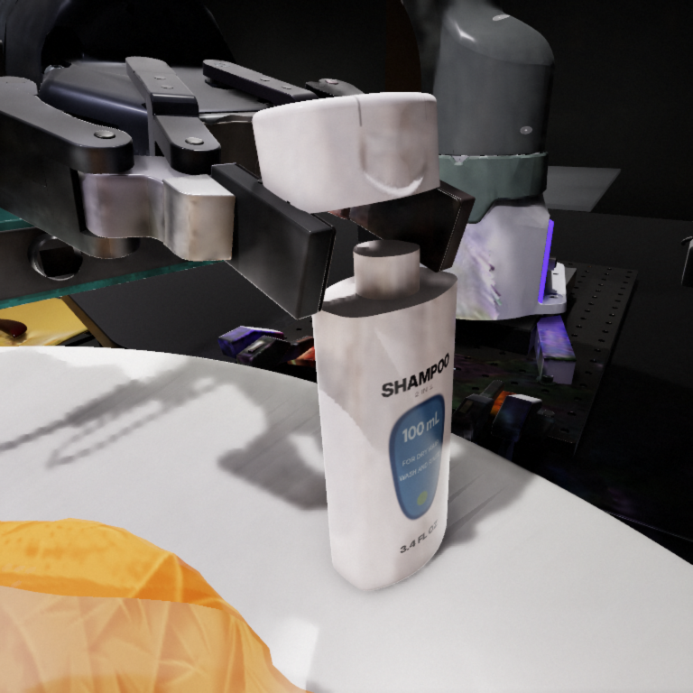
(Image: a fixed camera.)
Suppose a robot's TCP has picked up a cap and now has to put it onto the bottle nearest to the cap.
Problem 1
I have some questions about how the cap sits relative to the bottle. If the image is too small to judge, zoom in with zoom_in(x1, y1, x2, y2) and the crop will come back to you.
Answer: zoom_in(230, 90, 530, 390)
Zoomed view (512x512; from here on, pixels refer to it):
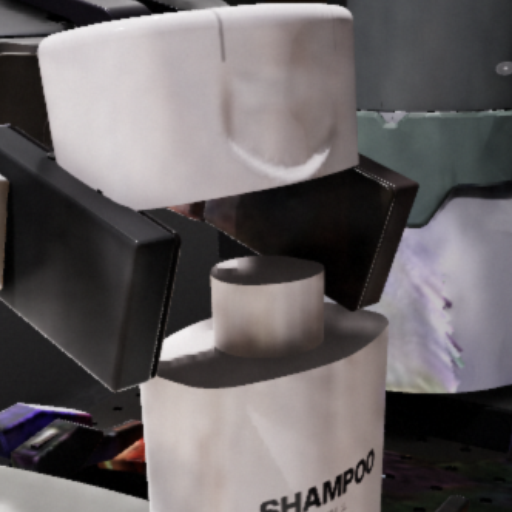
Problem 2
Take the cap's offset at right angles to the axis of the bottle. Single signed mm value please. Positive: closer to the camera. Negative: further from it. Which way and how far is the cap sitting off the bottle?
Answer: 10
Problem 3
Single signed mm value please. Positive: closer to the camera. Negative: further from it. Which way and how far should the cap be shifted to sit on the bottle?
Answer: -10
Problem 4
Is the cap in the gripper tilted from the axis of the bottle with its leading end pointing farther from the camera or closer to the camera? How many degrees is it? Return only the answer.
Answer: closer, 3 degrees
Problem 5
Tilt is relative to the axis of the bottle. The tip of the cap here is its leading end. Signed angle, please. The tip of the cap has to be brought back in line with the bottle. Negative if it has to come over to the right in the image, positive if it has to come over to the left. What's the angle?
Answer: 4°
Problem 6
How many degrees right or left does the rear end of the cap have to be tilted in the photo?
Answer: 4° right.
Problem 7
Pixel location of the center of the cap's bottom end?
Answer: x=218, y=184
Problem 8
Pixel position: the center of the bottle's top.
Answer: x=266, y=268
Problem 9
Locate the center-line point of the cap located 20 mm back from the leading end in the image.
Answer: x=202, y=31
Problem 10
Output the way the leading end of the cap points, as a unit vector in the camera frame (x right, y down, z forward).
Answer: [0.11, 0.93, 0.36]
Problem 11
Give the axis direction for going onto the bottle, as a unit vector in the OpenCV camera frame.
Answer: [0.05, 0.91, 0.42]
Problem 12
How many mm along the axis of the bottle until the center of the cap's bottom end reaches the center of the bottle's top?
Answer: 15 mm
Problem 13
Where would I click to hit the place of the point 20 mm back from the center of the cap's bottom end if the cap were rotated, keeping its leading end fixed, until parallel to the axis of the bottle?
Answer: x=211, y=30
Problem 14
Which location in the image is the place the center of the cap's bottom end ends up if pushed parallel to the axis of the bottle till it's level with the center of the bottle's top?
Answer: x=222, y=286
